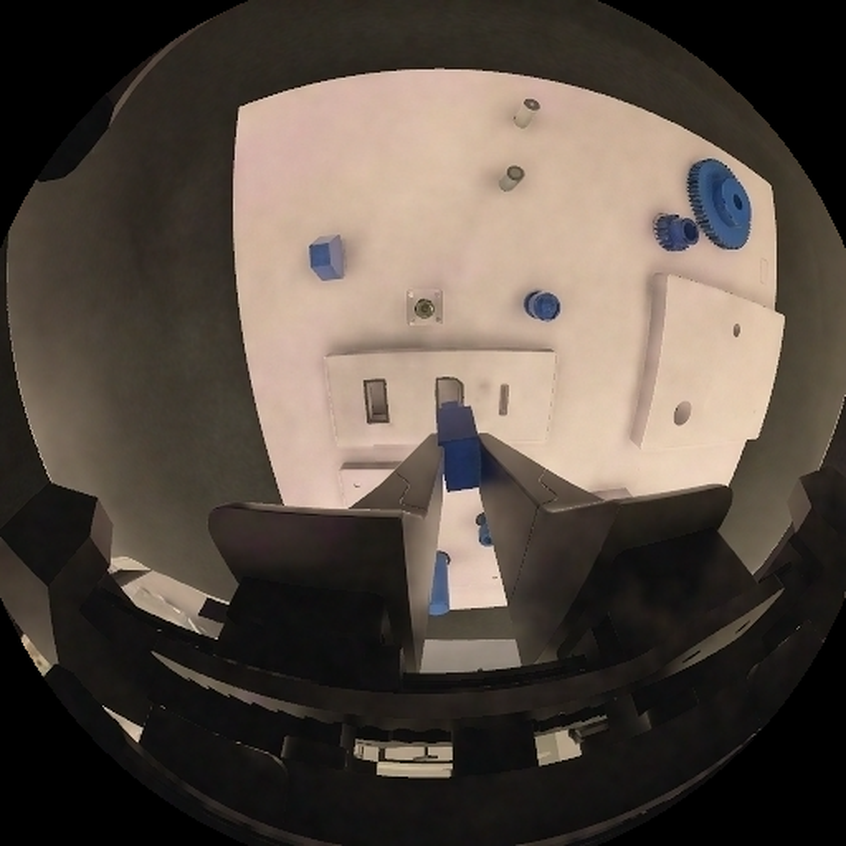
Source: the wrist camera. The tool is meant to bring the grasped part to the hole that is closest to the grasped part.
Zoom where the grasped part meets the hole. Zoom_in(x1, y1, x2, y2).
zoom_in(350, 320, 520, 490)
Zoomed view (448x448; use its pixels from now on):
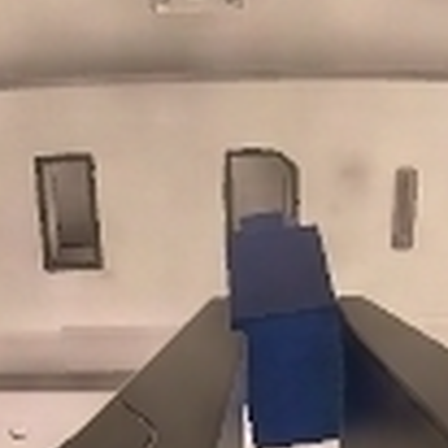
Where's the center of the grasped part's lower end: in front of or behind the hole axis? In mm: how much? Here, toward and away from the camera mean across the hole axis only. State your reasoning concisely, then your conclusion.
Leading end at (275, 262), hole at (261, 207)
Gap along the axis ≈ 39.7 mm
Pushed straight in, it lands at (259, 176)
Its miss has a component of 30.3 px toward the viewer
Scale that way ≈ 5.01 px/mm
Offset = 30.3 / 5.01 = 6.0 mm
=> 6.0 mm in front
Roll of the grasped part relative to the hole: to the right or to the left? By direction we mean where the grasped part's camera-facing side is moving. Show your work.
Across its leading end, its midline runs from (248, 266) to (303, 258)
Matched to the hole, that would run from (247, 263) to (303, 262)
So it's rolled about 9° to the left
=> Left
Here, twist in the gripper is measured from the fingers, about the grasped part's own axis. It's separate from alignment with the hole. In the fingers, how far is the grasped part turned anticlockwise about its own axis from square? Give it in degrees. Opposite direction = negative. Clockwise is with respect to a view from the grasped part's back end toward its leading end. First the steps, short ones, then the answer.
Across its leading end, its midline runs from (248, 266) to (303, 258)
Square in the fingers, that would run from (247, 263) to (303, 262)
So it's rolled about 9° anticlockwise
=> 9
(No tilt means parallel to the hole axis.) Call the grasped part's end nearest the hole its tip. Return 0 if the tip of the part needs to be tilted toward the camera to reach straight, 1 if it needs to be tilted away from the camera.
1
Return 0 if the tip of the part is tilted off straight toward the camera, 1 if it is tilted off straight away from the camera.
0
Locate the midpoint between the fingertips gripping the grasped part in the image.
(276, 334)
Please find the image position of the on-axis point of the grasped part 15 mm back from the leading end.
(285, 326)
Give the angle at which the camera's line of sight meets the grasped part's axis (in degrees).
33
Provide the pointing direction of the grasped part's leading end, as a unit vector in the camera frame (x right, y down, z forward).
[0.00, -0.55, 0.84]
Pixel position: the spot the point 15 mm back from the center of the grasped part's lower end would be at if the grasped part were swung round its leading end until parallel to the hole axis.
(284, 310)
